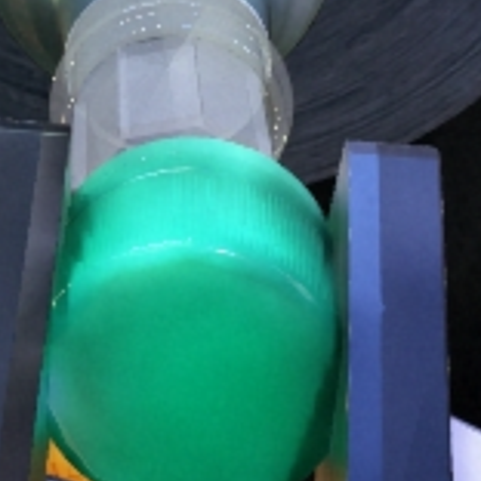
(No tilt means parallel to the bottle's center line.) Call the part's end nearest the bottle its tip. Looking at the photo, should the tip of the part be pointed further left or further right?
It should be pointed further left.
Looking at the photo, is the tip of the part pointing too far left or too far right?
It's pointing too far right.
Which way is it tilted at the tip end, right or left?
right
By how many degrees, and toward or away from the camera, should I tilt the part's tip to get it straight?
6 degrees, toward the camera.
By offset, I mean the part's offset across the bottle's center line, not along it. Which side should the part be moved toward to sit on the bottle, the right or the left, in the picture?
left
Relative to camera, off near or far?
Near
